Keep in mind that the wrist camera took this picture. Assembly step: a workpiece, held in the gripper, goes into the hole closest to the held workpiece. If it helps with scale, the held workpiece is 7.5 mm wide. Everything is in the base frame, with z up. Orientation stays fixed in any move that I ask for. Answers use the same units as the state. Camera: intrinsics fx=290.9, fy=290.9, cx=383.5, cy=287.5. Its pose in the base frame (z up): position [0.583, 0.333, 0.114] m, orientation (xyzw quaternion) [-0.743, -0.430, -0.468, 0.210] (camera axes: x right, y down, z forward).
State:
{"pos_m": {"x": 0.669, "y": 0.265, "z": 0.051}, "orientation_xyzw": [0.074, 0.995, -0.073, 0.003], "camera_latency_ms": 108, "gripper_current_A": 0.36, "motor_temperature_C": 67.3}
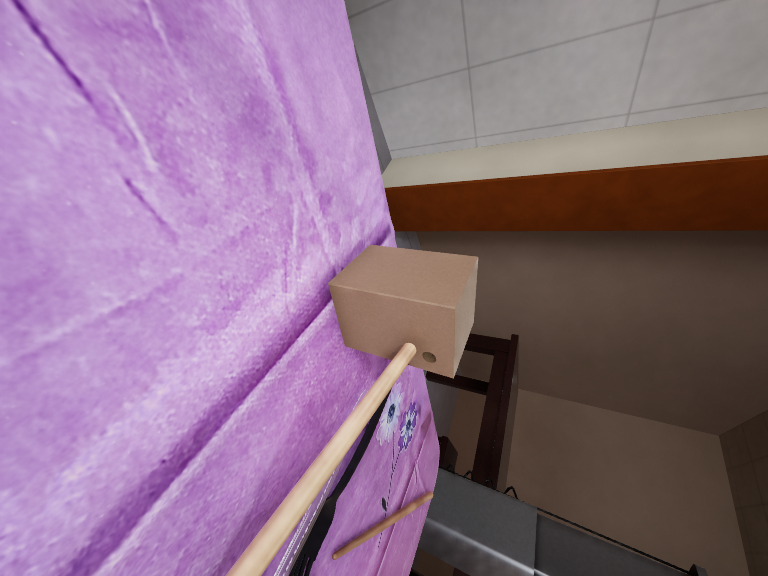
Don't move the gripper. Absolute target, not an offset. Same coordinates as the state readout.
{"x": 0.669, "y": 0.265, "z": 0.051}
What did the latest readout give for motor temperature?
67.3 C
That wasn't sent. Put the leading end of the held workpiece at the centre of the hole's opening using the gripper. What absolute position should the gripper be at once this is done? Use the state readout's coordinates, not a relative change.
{"x": 0.678, "y": 0.269, "z": 0.059}
